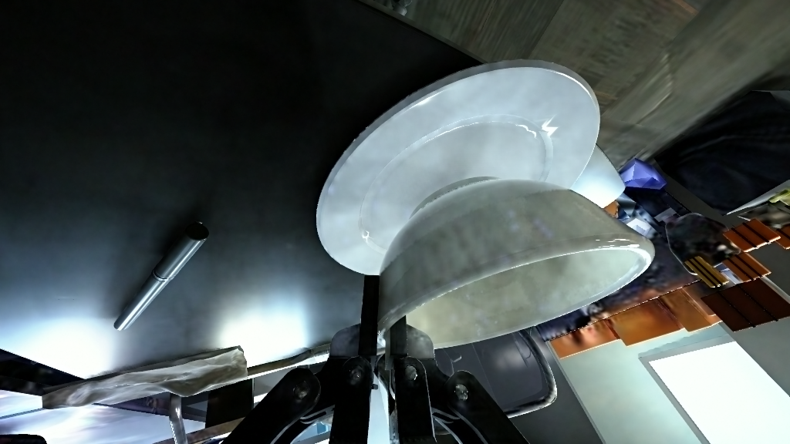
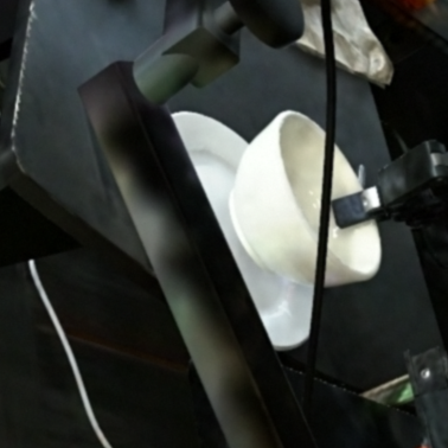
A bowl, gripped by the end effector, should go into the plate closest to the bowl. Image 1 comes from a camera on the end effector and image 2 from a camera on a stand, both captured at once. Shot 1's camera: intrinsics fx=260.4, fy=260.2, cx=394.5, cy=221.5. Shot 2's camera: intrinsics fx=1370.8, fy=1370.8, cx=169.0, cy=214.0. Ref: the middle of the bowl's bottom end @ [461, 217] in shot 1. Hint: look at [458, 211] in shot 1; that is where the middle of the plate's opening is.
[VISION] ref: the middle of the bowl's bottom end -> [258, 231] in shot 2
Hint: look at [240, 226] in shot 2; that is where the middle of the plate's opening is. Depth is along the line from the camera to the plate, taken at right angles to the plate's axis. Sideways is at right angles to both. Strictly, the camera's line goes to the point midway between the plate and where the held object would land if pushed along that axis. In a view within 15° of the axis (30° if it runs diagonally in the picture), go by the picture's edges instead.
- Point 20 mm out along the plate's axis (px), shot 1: [471, 235]
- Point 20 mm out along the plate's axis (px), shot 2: [261, 214]
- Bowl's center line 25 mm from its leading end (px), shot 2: [286, 216]
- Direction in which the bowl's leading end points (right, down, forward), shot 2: [-0.78, 0.43, 0.45]
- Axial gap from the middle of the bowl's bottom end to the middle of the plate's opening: 10.1 mm
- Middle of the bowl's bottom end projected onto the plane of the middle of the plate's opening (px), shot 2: [247, 237]
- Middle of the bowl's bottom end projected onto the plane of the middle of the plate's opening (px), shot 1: [454, 205]
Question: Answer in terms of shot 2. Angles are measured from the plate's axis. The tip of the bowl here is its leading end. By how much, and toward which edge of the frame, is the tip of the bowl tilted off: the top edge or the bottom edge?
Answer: 1.6° toward the top edge
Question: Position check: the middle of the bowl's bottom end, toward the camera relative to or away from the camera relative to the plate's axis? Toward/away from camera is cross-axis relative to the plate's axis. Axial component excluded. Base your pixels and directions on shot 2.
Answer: Away
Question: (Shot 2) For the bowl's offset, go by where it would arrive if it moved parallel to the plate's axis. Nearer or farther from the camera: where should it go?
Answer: nearer
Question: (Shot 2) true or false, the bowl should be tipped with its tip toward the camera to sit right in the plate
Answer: false
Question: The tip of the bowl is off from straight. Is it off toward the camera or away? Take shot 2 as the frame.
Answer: toward
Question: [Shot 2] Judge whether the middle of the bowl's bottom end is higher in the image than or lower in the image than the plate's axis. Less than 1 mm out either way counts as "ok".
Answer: Lower
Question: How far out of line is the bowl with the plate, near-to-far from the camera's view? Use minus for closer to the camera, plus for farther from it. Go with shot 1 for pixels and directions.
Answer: -9.6 mm
